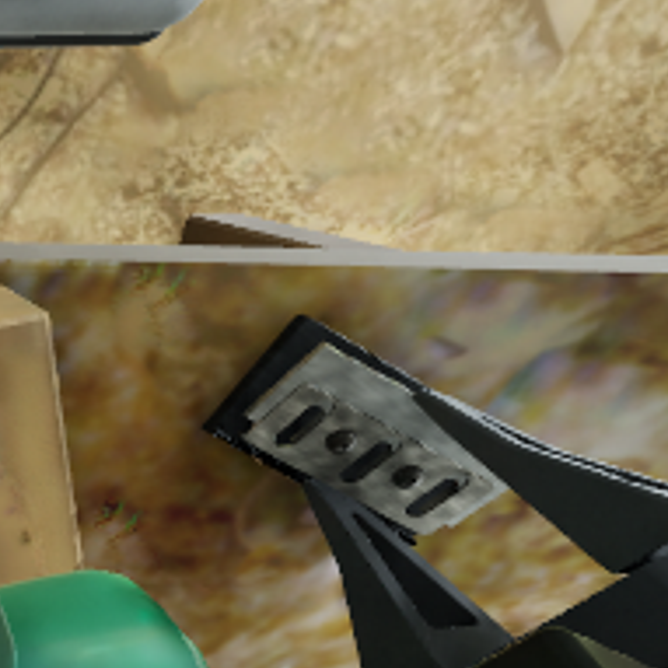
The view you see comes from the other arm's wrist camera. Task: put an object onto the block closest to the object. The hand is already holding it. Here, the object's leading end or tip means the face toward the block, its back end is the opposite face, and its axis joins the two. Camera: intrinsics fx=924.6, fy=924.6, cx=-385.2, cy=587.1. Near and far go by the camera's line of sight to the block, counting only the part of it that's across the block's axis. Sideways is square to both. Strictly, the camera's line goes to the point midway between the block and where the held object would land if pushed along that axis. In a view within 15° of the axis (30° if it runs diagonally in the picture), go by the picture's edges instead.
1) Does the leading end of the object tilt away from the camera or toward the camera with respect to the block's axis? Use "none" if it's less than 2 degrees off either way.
away
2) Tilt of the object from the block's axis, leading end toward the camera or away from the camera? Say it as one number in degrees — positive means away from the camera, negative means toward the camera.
4
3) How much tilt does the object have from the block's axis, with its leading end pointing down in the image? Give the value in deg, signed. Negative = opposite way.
-16
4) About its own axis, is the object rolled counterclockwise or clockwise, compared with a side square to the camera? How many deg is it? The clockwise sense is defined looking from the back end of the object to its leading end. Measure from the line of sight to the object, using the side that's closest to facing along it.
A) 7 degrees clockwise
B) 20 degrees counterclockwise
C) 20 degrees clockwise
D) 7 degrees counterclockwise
B
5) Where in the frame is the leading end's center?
[378, 442]
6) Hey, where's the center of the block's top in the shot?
[360, 435]
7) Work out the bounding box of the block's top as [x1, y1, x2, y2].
[207, 316, 517, 542]
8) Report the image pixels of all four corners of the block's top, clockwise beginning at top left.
[306, 316], [517, 434], [410, 542], [207, 436]
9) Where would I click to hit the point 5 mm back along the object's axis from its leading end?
[384, 451]
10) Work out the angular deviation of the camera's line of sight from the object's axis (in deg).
39
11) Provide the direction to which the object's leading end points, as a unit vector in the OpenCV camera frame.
[0.24, -0.65, 0.72]
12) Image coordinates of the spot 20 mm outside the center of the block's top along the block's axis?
[402, 457]
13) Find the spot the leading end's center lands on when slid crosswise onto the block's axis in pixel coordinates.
[377, 444]
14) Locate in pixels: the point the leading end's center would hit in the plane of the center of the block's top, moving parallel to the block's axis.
[361, 434]
